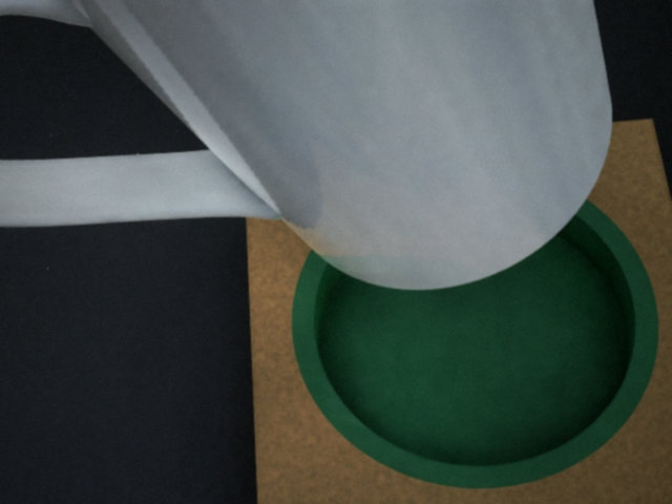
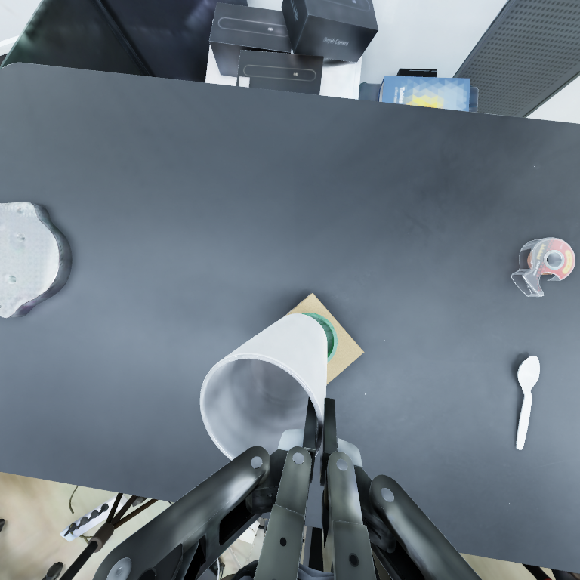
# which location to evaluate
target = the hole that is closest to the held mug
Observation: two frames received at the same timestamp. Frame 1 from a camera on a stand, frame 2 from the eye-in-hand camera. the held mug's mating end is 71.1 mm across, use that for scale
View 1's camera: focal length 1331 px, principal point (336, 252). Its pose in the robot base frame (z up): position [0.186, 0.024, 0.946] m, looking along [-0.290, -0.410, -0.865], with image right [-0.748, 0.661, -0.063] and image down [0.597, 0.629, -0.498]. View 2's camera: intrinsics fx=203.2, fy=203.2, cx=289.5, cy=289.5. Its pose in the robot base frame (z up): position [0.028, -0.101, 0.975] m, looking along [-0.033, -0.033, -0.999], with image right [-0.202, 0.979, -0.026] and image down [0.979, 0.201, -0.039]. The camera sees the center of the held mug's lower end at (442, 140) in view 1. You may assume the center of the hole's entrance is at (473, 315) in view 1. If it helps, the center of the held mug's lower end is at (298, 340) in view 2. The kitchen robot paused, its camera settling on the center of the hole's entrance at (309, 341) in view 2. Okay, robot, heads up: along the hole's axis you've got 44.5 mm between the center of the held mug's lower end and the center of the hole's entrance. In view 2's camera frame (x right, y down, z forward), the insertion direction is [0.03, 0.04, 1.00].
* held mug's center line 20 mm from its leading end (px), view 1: (412, 84)
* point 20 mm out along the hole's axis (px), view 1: (475, 272)
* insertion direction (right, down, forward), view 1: [0.06, 0.50, 0.86]
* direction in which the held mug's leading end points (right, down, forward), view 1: [0.35, 0.46, 0.82]
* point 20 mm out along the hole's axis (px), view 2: (310, 344)
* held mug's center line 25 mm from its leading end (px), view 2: (294, 349)
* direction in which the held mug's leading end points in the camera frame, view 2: [0.25, -0.14, 0.96]
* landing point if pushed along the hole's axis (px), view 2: (298, 334)
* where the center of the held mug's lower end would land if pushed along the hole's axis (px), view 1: (440, 249)
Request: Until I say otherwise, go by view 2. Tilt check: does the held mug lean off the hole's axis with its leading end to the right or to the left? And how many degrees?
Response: 13.0° right
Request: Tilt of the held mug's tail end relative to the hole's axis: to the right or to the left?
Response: left
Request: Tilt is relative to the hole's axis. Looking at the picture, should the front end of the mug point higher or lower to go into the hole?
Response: lower
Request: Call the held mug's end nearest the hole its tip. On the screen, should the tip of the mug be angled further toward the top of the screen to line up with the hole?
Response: No
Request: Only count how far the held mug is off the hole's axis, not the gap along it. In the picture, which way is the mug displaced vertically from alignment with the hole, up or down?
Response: Up
